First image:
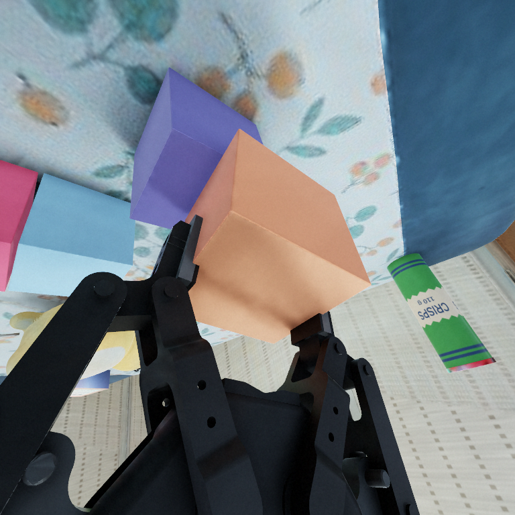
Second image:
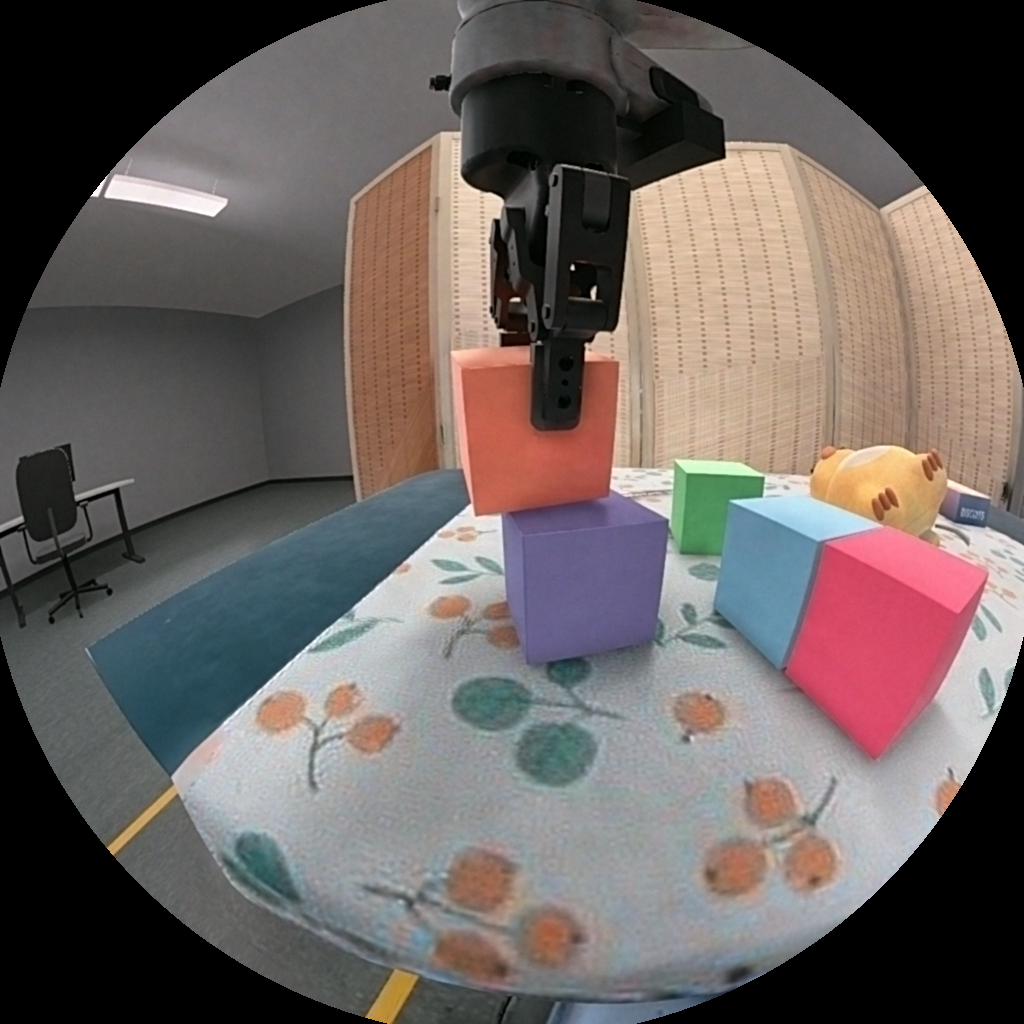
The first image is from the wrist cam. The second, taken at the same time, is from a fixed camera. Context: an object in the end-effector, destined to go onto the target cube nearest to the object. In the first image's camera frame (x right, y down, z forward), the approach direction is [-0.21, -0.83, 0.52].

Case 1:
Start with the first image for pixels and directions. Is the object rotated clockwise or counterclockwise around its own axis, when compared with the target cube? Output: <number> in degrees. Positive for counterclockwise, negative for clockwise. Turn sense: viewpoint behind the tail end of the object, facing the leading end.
3

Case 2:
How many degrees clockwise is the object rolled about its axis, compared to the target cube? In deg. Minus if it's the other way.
-3
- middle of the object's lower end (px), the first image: [257, 207]

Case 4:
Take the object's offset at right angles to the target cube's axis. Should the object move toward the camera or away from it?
toward

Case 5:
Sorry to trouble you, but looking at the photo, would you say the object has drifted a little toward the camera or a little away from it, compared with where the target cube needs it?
away

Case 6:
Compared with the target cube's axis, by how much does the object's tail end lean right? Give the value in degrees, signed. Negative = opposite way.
-10

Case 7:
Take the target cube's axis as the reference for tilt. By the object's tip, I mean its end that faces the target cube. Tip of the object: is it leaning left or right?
Right.

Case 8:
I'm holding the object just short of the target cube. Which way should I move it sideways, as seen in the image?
Left.
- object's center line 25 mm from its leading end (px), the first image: [257, 233]
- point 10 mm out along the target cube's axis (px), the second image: [575, 487]
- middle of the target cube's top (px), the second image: [575, 506]
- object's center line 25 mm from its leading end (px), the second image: [526, 435]
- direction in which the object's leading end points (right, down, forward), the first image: [-0.01, -0.73, 0.69]
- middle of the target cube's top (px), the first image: [203, 200]

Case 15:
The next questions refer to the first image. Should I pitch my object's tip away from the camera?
No.
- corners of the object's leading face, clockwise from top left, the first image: [239, 127], [335, 194], [268, 258], [185, 219]
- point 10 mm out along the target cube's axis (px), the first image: [205, 212]
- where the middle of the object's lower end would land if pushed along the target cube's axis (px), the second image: [528, 497]
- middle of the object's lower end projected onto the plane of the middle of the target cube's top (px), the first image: [253, 194]
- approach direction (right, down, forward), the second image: [0.05, 0.96, 0.28]
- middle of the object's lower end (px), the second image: [527, 476]
